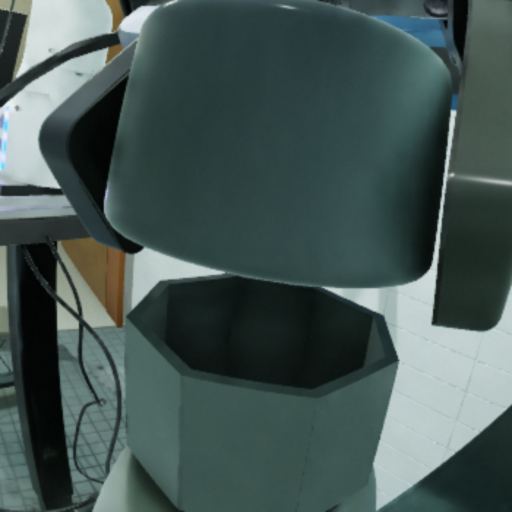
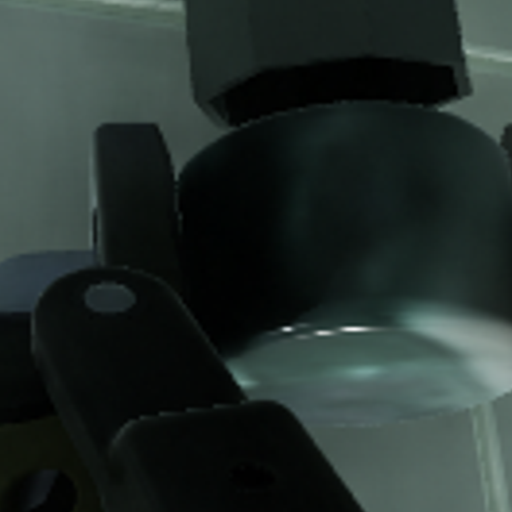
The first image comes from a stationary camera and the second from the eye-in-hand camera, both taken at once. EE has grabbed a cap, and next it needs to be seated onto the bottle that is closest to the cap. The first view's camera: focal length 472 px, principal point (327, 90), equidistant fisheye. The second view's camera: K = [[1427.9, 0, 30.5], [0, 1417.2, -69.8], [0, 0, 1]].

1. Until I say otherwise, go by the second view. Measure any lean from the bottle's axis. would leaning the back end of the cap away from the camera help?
yes
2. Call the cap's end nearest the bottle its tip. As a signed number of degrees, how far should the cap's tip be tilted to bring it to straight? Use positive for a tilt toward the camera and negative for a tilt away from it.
+10°
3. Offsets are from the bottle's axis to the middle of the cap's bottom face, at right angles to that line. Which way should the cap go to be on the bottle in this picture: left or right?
right
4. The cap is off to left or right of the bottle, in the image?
Left
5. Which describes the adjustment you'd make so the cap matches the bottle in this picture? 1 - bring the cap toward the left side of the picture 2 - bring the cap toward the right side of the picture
2
